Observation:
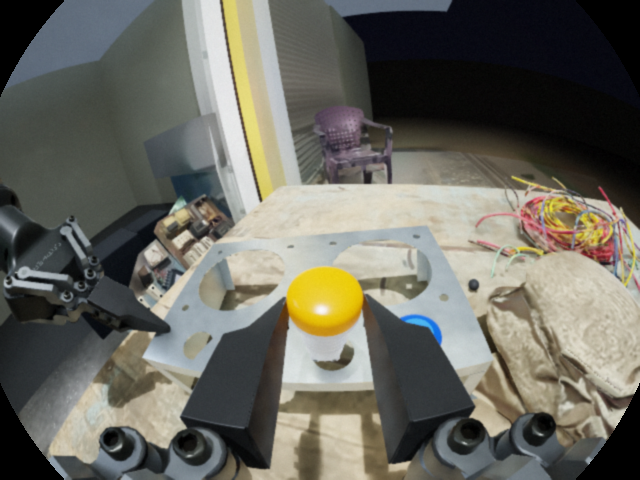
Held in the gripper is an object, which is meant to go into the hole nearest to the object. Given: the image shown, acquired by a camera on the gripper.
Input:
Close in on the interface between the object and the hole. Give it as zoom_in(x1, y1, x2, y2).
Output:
zoom_in(270, 250, 410, 390)
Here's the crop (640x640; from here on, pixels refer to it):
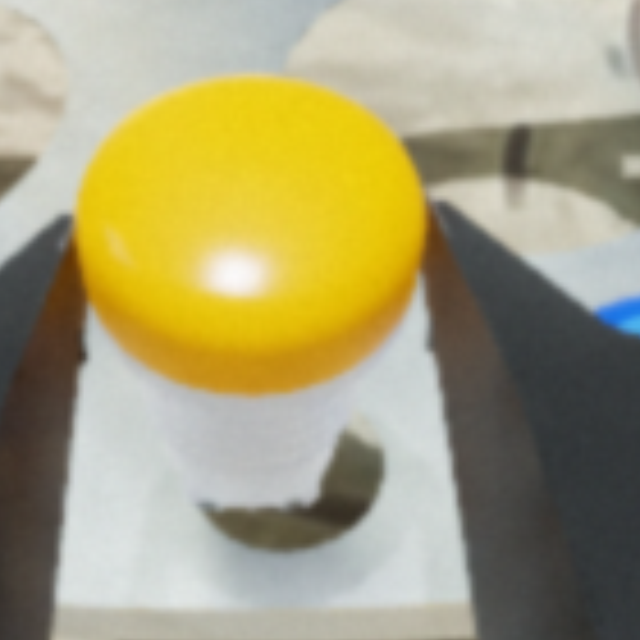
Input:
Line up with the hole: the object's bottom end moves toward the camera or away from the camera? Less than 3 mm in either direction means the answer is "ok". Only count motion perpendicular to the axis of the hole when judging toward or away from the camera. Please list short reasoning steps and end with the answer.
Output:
Lower end at (250, 468), hole at (287, 467)
Gap along the axis ≈ 2.2 mm
Pushed straight in, it lands at (252, 477)
Its miss has a component of 2.1 px toward the camera
Scale that way ≈ 7.46 px/mm
Offset = 2.1 / 7.46 = 0.3 mm
Answer: ok
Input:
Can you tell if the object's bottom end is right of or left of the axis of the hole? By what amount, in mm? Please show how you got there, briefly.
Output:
Lower end at (250, 468), hole at (287, 467)
Gap along the axis ≈ 2.2 mm
Pushed straight in, it lands at (252, 477)
Its miss has a component of 36.4 px left
Scale that way ≈ 9.04 px/mm
Offset = 36.4 / 9.04 = 4.0 mm
Answer: Left, 4.0 mm
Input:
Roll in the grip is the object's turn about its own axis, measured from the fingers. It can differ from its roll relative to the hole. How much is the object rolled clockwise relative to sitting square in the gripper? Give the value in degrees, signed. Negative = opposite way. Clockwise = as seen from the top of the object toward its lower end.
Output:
0
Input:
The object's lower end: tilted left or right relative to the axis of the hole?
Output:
Left
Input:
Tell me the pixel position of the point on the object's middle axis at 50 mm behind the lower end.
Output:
(250, 175)
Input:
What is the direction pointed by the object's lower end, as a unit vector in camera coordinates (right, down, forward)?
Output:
[0.02, 0.79, 0.61]
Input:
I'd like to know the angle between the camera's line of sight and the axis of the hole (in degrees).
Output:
31 degrees
